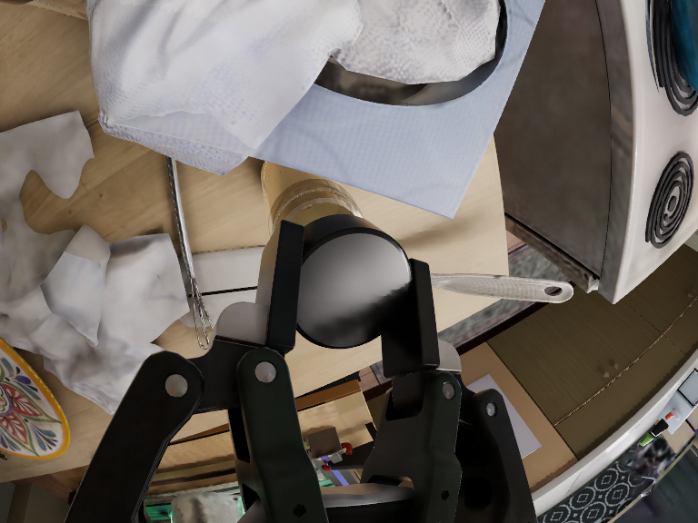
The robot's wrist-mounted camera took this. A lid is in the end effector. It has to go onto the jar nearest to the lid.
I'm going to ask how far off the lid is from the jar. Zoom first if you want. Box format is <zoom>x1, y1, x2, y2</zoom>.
<zoom>240, 120, 470, 350</zoom>
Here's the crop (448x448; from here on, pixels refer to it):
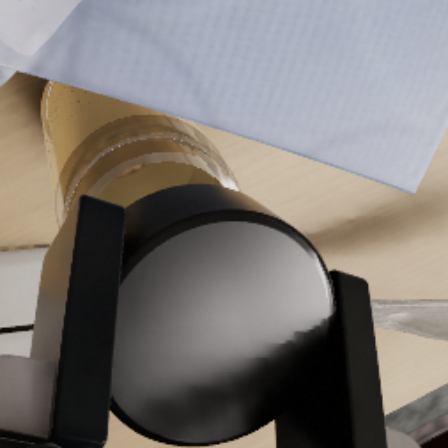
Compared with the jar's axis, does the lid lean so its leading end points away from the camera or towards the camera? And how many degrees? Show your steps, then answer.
If it were straight, the lid would be seen about 34° from end-on
It's seen about 29° from end-on
Its back end leans 34 - 29 = 5° towards the camera, so its leading end points away from the camera
So: 5° away
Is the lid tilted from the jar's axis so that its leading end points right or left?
Left
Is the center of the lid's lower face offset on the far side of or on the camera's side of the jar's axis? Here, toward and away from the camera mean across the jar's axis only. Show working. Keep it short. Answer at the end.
Leading end at (189, 299), jar at (161, 238)
Gap along the axis ≈ 21.4 mm
Pushed straight on, it lands at (164, 245)
Its miss has a component of 7.5 px away from the camera
Scale that way ≈ 4.37 px/mm
Offset = 7.5 / 4.37 = 1.7 mm
So: Far side
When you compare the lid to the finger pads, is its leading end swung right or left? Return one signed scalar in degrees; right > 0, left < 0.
-2
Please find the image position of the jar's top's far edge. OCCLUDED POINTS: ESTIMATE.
(192, 306)
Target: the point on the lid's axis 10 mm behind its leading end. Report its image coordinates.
(207, 323)
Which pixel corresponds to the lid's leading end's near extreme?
(140, 197)
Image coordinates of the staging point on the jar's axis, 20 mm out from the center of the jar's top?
(184, 288)
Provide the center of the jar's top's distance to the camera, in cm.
13.5 cm
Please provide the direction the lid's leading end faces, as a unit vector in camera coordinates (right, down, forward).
[-0.34, -0.35, 0.87]
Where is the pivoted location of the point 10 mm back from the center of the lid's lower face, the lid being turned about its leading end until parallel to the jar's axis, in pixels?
(203, 331)
